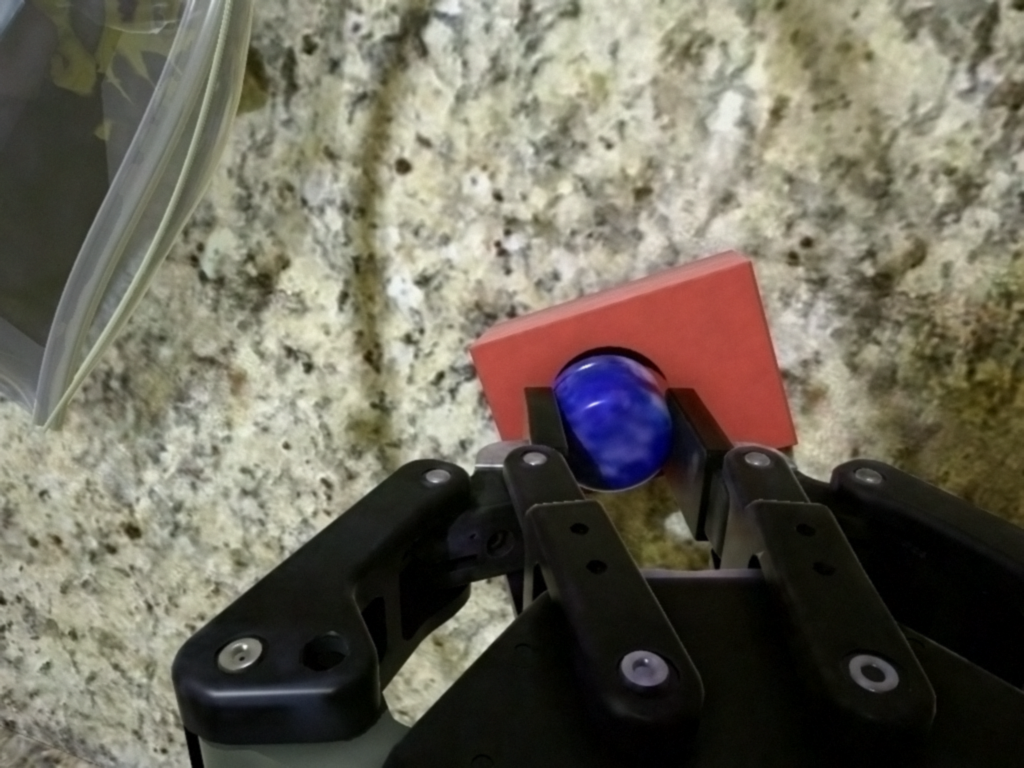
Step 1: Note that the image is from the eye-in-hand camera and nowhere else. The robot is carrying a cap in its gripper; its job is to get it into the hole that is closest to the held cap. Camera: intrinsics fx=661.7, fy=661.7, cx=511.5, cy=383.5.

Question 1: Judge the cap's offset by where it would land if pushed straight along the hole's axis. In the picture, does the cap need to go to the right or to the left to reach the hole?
It needs to go to the right.
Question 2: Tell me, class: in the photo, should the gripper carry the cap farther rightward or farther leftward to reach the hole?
It should carry it farther rightward.
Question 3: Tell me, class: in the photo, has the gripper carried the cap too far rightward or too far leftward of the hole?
It has carried it too far leftward.
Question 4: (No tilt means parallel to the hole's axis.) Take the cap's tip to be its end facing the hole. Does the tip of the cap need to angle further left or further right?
Further right
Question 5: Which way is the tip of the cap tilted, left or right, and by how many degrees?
Left, 12 degrees
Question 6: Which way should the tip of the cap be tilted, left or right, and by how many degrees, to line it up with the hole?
Right, 12 degrees
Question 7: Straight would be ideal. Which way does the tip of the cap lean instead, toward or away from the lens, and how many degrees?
Toward the lens, 14°
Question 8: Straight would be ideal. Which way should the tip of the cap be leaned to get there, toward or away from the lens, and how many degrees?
Away from the lens, 14°
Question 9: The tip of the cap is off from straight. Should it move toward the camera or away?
away
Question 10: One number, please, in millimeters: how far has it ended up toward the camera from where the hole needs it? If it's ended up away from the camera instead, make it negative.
+3 mm
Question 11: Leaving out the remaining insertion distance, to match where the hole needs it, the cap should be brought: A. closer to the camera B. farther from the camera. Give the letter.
B
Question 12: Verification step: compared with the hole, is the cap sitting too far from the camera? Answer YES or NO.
NO
